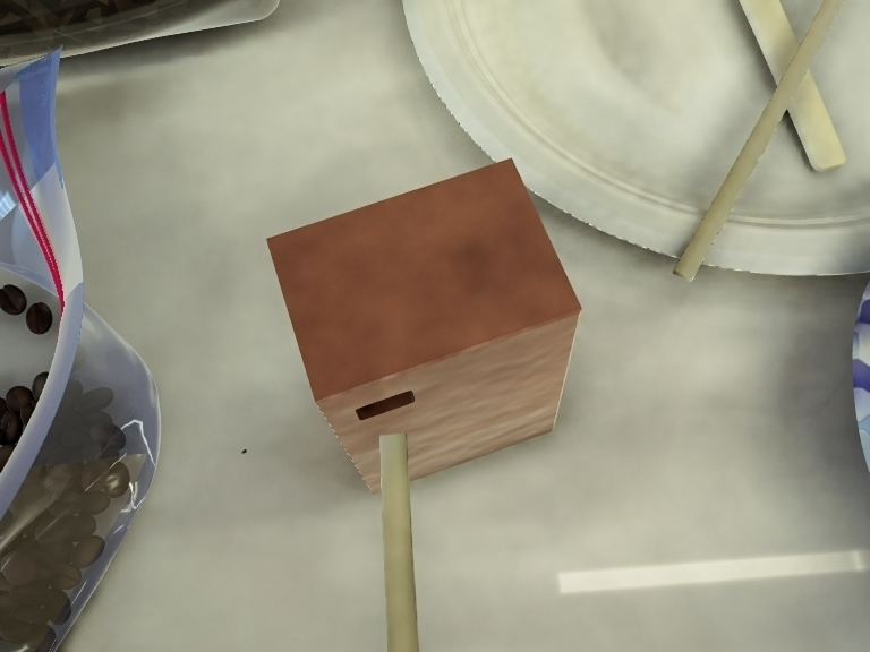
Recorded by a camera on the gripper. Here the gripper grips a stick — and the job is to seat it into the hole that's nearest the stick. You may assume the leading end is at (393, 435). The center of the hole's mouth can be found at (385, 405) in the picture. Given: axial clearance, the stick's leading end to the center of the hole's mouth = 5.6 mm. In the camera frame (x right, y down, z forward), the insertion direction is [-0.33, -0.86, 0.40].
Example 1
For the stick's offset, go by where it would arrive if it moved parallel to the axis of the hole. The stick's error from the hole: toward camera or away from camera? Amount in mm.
Away from camera, 2.2 mm.
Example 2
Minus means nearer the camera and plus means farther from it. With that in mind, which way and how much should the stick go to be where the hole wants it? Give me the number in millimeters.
-2.2 mm
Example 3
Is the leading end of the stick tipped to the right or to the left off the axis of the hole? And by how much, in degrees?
12 degrees right
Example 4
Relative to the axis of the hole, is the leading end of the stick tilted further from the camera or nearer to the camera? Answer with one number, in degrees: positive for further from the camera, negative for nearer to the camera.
+9
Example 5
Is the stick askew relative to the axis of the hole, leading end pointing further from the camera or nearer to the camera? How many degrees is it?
9 degrees further
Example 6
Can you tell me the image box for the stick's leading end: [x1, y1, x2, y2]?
[379, 431, 407, 439]
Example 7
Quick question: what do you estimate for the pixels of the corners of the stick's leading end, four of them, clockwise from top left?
(379, 435), (406, 431), (407, 435), (380, 439)
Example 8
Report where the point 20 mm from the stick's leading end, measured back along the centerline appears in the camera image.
(403, 535)
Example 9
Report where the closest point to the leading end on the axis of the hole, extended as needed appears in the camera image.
(394, 431)
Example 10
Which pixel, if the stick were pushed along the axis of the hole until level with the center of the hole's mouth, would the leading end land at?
(384, 409)
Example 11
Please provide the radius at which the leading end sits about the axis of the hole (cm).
0.22
